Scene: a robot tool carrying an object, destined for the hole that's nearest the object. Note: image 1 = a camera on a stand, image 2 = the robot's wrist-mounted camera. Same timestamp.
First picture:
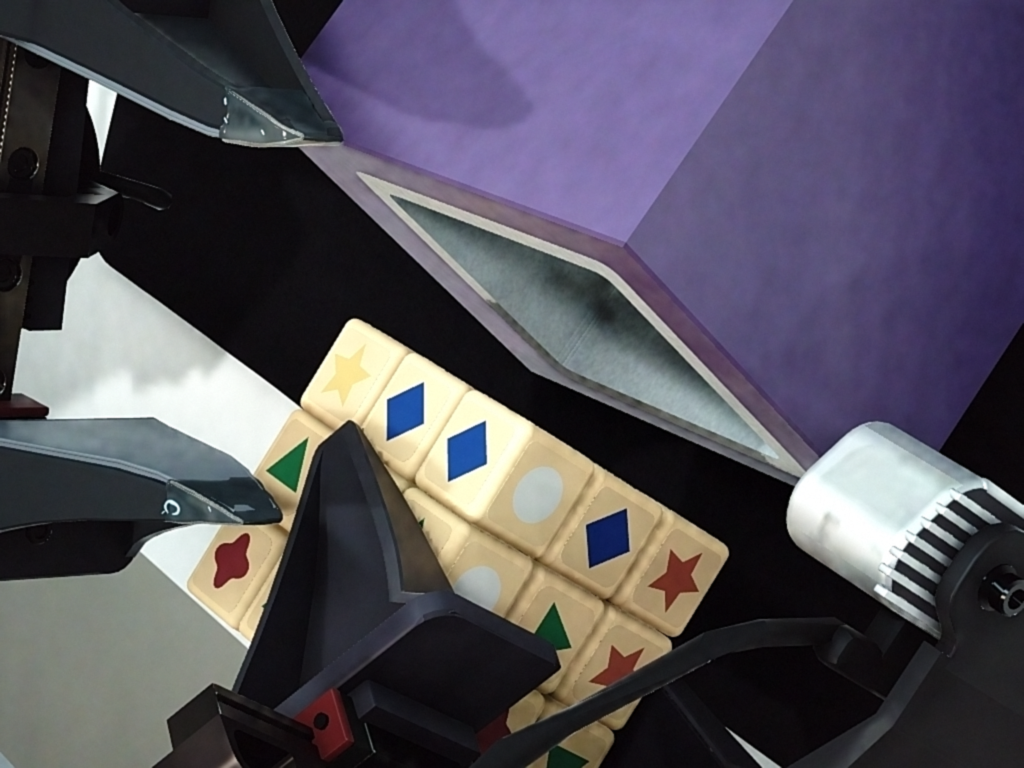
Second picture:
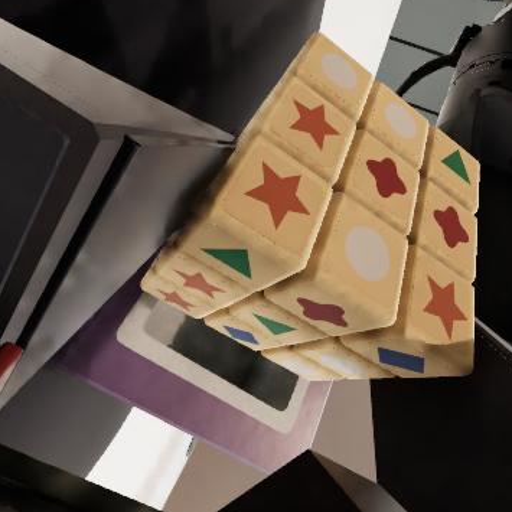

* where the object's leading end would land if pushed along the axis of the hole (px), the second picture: (243, 260)

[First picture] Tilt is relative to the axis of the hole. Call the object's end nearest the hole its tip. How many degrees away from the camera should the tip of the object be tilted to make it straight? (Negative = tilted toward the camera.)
9°

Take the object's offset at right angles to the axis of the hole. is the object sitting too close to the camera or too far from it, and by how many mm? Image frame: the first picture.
too far from the camera, 12.9 mm

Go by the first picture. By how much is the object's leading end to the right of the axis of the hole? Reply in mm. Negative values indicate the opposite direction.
4.3

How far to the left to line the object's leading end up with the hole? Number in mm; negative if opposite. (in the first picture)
4.3
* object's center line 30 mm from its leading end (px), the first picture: (454, 573)
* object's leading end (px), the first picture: (542, 428)
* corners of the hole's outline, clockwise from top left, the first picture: (383, 190), (605, 275), (784, 462), (564, 368)
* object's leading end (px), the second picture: (266, 254)
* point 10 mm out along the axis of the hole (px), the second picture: (273, 291)
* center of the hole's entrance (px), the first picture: (583, 326)
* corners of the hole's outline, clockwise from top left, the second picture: (237, 183), (341, 268), (284, 415), (138, 329)
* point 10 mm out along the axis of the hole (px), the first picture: (550, 372)

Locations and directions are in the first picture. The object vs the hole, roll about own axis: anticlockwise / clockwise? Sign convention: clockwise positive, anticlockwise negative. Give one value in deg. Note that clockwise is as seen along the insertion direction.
-2

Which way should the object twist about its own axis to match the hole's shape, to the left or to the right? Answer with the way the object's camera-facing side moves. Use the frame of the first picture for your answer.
right

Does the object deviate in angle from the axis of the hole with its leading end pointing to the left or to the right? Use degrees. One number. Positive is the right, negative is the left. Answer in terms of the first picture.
-3
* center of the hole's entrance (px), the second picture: (259, 293)
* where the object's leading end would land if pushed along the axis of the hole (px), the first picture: (595, 352)
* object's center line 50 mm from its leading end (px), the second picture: (362, 192)

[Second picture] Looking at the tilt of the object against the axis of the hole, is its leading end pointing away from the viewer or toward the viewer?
away
